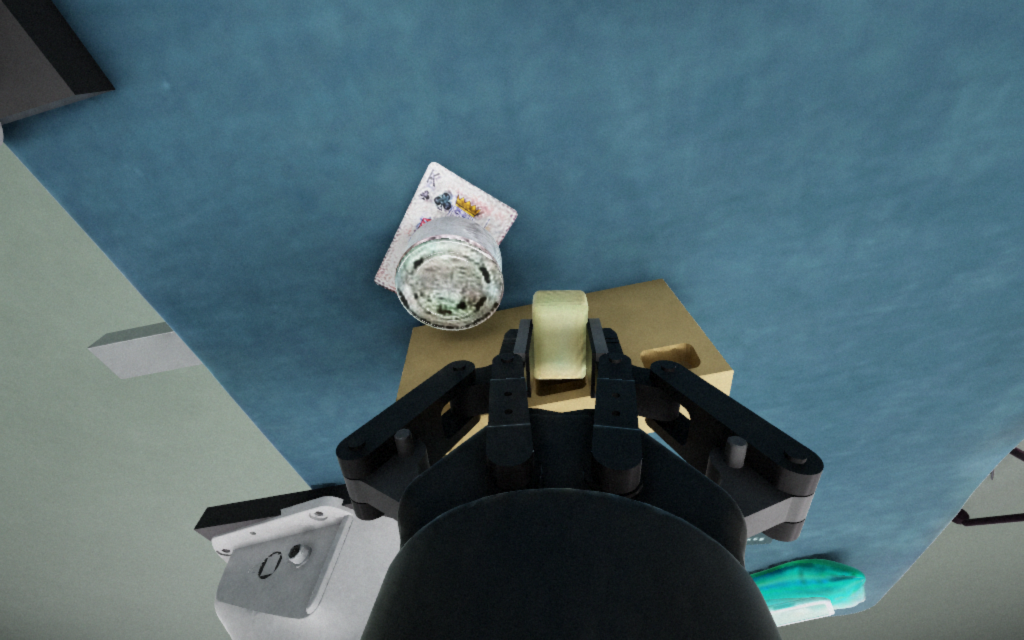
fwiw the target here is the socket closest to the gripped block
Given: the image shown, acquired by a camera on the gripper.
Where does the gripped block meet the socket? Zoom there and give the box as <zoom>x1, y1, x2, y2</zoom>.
<zoom>430, 260, 620, 450</zoom>
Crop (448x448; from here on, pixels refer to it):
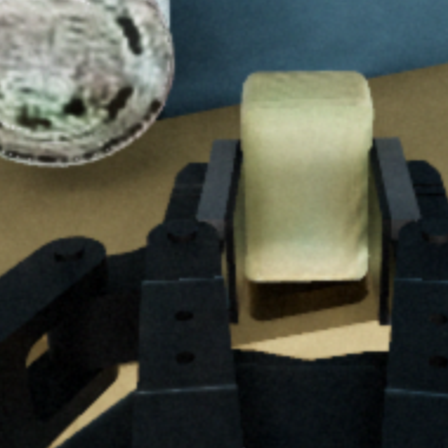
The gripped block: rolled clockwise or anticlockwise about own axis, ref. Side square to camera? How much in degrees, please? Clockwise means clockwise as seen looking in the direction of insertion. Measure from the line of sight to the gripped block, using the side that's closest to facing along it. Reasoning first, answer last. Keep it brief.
Across its leading end, its midline runs from (247, 268) to (366, 267)
Square to the camera, that would run from (247, 267) to (366, 268)
So it's rolled about 2° anticlockwise
Answer: 2° anticlockwise
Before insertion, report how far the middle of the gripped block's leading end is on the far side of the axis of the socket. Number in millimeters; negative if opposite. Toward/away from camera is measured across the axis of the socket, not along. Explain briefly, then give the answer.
Leading end at (306, 268), socket at (307, 280)
Gap along the axis ≈ 3.7 mm
Pushed straight in, it lands at (308, 280)
Its miss has a component of 0.0 px further from the camera
Scale that way ≈ 3.27 px/mm
Offset = 0.0 / 3.27 = 0.0 mm
Answer: 0.0
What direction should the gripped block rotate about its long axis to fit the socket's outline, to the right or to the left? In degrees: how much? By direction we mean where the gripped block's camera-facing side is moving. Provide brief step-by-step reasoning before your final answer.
Across its leading end, its midline runs from (247, 268) to (366, 267)
Matched to the socket, that would run from (247, 272) to (365, 264)
So it's rolled about 7° to the left
Answer: 7° right
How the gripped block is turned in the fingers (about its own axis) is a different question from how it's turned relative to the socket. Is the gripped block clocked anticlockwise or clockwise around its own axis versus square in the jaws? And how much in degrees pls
1° anticlockwise
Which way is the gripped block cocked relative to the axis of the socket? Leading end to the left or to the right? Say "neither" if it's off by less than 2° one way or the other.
Left
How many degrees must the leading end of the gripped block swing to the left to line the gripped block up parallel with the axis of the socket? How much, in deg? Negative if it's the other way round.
-8
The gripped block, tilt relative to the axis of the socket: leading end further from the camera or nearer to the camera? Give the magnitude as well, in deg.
14° nearer
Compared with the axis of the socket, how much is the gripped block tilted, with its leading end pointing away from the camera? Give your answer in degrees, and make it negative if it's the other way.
-14
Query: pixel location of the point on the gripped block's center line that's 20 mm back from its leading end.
(305, 185)
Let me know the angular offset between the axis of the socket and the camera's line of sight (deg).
45
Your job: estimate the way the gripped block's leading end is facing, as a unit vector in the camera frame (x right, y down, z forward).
[0.05, 0.92, 0.38]
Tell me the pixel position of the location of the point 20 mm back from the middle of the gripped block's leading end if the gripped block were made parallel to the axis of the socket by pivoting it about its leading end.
(295, 198)
